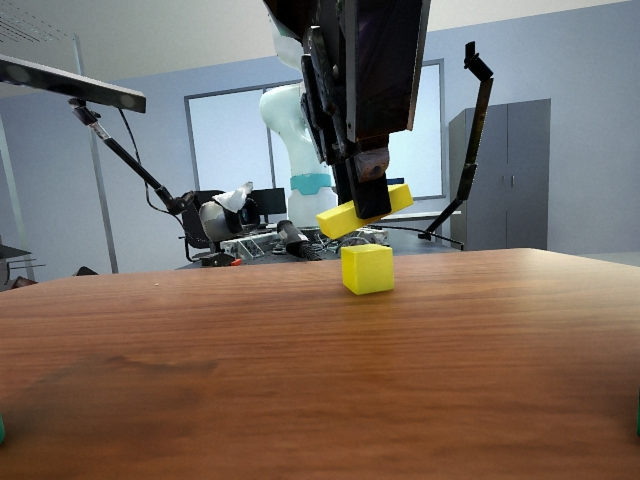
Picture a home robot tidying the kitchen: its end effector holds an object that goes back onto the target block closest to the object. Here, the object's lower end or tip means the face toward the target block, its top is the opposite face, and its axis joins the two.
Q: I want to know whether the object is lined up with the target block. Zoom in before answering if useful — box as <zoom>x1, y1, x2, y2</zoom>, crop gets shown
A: <zoom>290, 150, 430, 290</zoom>
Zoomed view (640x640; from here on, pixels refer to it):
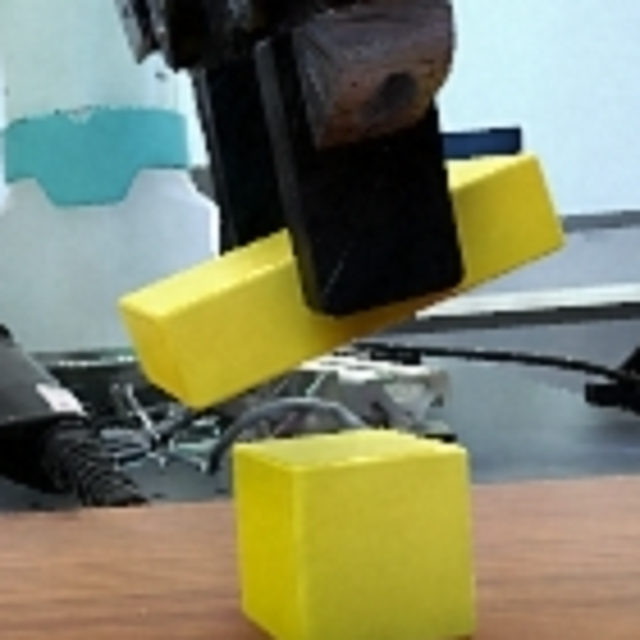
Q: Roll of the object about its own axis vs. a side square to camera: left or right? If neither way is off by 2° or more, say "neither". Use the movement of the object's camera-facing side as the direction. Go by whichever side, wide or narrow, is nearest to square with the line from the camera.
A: right
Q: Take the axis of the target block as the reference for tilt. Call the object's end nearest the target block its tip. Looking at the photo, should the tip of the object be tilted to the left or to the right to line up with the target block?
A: To the left.
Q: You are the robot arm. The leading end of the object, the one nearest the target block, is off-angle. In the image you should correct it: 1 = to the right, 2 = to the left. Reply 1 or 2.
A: 2
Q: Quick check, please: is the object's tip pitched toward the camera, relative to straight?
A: No
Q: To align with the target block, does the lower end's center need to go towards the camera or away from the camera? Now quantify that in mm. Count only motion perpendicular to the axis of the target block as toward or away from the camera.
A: Hard to tell from this view: somewhere between 13 mm towards and 8 mm away. I'd look again from closer, or from another side.
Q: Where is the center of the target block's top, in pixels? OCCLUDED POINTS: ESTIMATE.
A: [343, 444]
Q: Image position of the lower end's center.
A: [347, 319]
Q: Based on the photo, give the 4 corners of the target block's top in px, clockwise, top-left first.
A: [227, 443], [386, 426], [473, 445], [289, 466]
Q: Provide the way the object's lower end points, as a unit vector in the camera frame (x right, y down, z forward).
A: [0.36, 0.90, 0.24]
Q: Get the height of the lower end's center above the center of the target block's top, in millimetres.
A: 20
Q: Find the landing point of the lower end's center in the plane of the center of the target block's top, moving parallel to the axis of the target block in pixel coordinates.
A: [354, 448]
